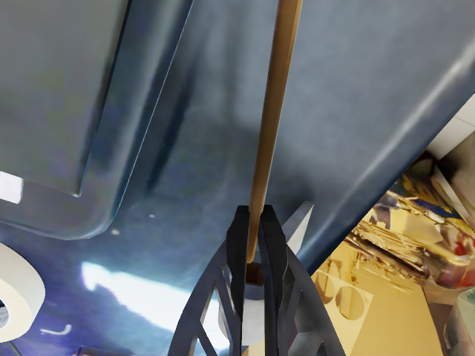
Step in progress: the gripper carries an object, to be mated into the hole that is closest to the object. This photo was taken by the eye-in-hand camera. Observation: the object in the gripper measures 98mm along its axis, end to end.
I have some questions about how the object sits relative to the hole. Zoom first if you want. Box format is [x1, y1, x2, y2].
[180, 170, 310, 300]
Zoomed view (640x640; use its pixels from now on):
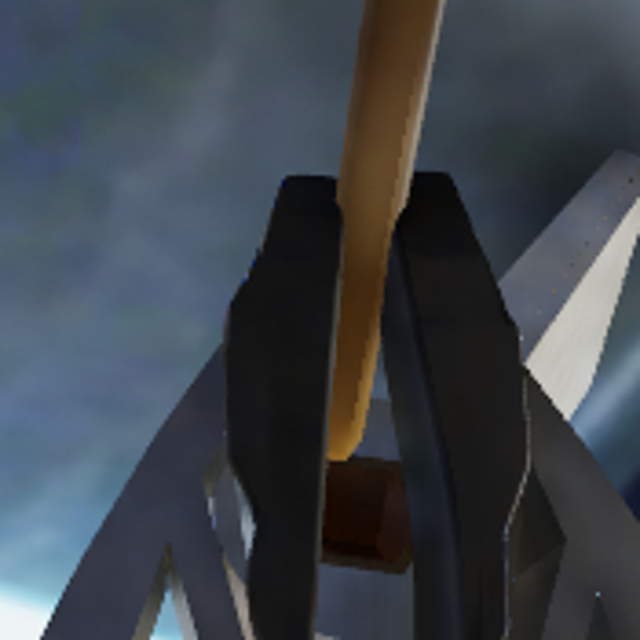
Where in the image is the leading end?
(332, 436)
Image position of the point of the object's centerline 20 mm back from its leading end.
(356, 289)
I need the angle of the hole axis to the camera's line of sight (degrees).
37.2
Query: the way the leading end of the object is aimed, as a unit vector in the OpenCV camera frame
[-0.07, 0.69, 0.72]
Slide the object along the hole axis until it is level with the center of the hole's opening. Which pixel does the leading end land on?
(321, 497)
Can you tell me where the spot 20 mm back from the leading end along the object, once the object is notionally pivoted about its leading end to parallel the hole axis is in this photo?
(363, 261)
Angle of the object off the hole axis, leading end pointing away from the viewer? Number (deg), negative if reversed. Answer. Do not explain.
7.9
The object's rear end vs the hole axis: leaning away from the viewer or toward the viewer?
toward
